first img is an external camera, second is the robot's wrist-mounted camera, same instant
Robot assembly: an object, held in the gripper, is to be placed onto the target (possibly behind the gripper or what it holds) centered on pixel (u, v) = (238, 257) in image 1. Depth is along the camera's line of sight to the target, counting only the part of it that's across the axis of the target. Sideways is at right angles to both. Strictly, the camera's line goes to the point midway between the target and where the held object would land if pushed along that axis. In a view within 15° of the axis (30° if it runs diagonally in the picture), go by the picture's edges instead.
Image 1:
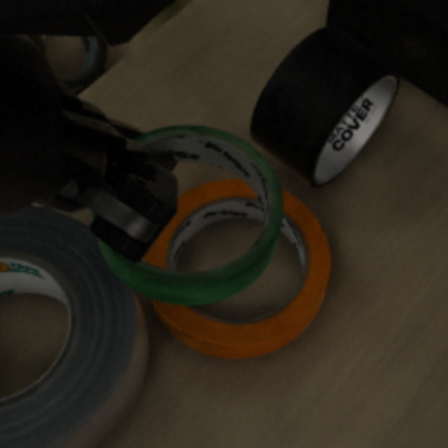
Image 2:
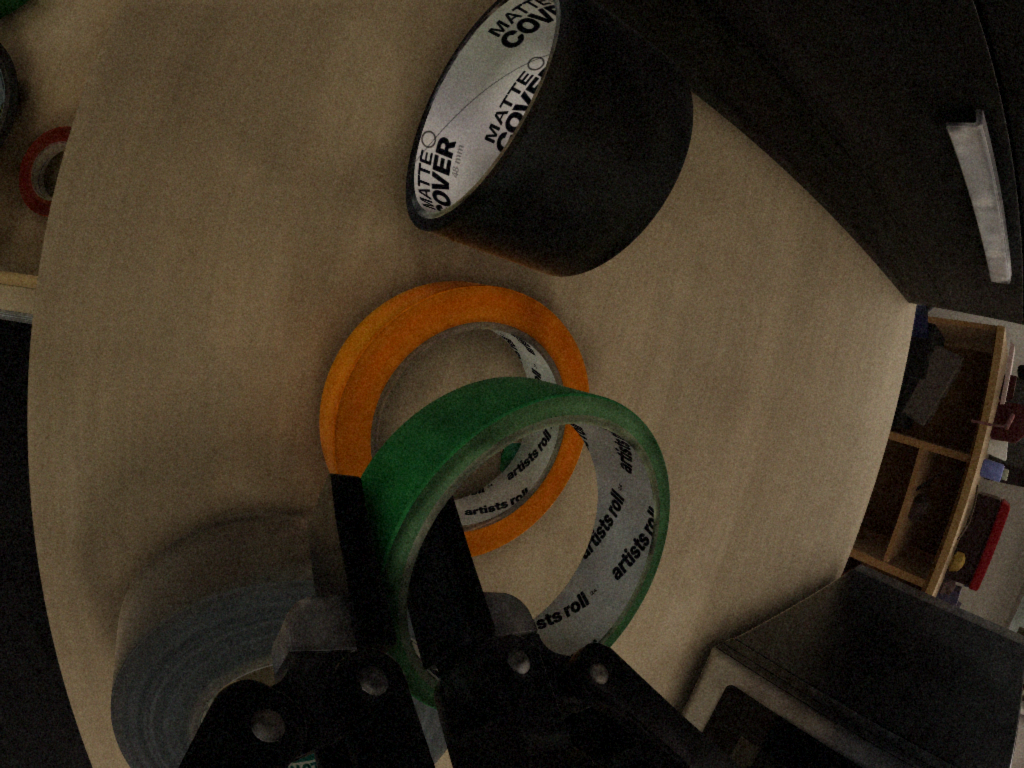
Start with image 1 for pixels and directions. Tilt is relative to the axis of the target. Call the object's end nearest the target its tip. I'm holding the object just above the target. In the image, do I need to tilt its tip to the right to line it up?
Yes
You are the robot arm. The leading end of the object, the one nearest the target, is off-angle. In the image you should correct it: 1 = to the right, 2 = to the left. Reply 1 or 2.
1
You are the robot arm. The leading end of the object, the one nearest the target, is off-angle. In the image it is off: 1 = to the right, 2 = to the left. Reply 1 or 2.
2
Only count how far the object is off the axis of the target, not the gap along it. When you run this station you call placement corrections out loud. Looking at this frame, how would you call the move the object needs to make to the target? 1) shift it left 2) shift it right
2
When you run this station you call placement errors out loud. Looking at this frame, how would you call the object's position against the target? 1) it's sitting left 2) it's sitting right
1
